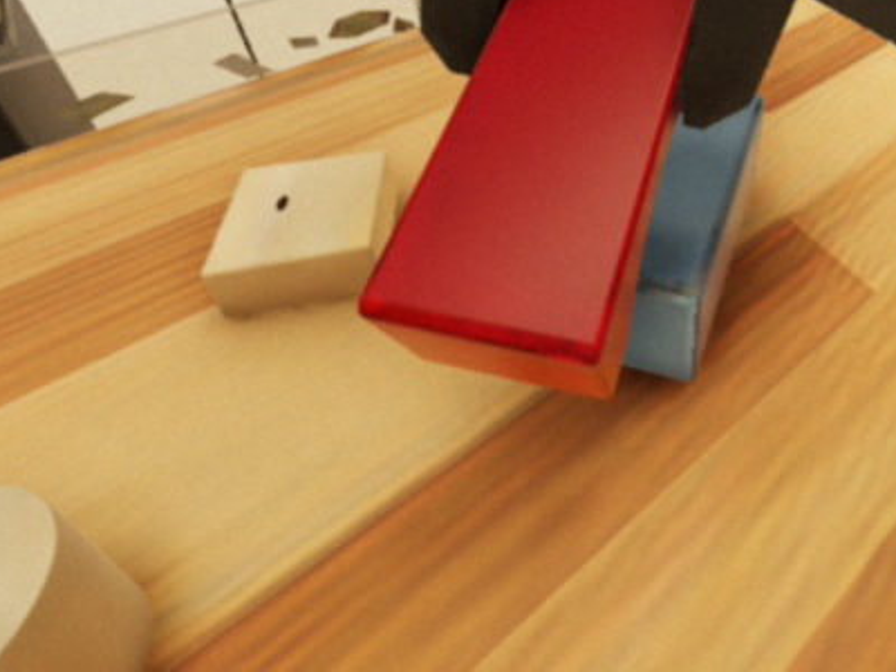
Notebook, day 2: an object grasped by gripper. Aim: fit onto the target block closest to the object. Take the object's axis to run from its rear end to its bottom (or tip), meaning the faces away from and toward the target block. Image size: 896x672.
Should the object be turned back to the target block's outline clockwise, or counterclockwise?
clockwise

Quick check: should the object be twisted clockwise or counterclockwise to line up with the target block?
clockwise

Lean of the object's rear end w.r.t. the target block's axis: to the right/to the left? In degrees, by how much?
left, 1.6°

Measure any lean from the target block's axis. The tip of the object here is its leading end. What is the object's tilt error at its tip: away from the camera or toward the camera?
The tip is off by 20.7° away from the camera.

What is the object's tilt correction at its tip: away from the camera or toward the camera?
The tip needs 20.7° toward the camera.

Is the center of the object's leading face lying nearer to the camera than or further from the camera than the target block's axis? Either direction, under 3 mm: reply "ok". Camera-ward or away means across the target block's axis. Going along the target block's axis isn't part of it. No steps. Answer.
nearer

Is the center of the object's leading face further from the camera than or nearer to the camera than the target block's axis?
nearer
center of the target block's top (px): (676, 163)
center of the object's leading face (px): (580, 194)
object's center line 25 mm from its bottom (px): (564, 128)
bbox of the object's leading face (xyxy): [423, 43, 698, 400]
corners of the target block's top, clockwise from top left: (659, 71), (766, 92), (700, 296), (551, 259)
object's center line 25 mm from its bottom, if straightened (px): (572, 82)
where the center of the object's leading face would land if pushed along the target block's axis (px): (584, 241)
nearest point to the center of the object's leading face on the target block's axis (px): (677, 118)
